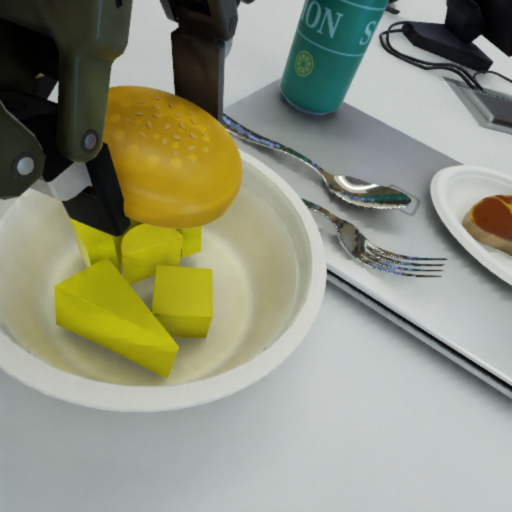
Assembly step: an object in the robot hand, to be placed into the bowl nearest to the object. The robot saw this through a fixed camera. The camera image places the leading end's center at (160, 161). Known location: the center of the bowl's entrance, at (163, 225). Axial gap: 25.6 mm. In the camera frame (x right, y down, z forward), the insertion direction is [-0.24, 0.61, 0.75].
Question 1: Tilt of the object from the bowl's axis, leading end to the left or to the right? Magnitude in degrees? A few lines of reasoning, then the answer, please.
Leading end at (160, 161)
10 mm back along its center line: (166, 142)
If it were straight, that would be at (161, 140)
The difference has a component of 5.1 px to the right
At about 2.7 px/mm, that's 5.1 / 2.7 = 1.9 mm
Its top leans asin(1.9 / 10) = 11° that way, so its leading end points to the left
Answer: 11° left
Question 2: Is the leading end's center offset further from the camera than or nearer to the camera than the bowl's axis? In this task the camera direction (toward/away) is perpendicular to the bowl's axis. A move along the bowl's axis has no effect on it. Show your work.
Leading end at (160, 161), bowl at (163, 225)
Gap along the axis ≈ 25.6 mm
Pushed straight in, it lands at (158, 206)
Its miss has a component of 18.4 px further from the camera
Scale that way ≈ 1.59 px/mm
Offset = 18.4 / 1.59 = 11.6 mm
Answer: further
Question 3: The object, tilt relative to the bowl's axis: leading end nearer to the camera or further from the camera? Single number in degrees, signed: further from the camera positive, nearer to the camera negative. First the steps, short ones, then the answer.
If it were straight, the object would be seen about 52° from end-on
It's seen about 50° from end-on
Its top leans 52 - 50 = 2° nearer to the camera, so its leading end points further from the camera
Answer: 2
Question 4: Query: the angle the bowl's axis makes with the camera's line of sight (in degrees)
43
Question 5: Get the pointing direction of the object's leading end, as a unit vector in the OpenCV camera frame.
[-0.43, 0.55, 0.72]
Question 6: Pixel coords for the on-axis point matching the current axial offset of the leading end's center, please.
(166, 180)
